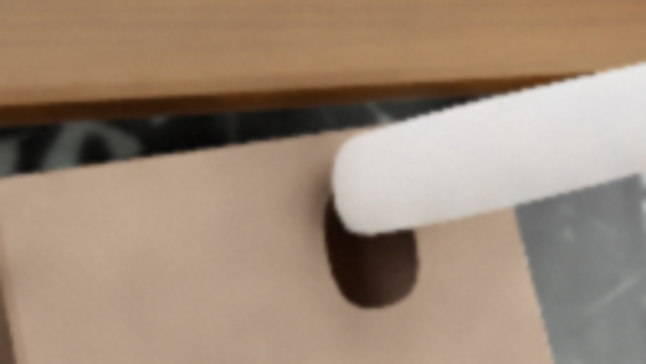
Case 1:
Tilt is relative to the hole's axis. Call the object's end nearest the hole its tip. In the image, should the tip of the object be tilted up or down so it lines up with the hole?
down
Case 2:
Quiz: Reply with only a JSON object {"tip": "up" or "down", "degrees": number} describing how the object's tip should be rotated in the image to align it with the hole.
{"tip": "down", "degrees": 4}
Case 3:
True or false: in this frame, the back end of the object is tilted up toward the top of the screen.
False
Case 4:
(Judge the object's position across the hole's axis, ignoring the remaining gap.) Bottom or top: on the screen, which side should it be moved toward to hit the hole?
bottom
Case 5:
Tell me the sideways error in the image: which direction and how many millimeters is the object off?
Left, 6 mm
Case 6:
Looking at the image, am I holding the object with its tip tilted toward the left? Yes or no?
Yes
